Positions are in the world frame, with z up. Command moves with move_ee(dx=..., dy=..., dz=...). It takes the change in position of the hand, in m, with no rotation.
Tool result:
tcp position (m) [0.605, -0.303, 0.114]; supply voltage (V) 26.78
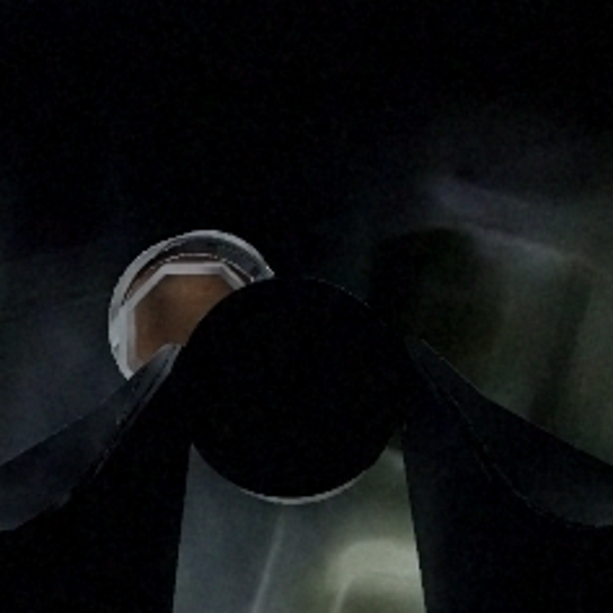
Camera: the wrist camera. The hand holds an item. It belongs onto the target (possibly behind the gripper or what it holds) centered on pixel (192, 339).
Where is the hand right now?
[0.605, -0.303, 0.114]
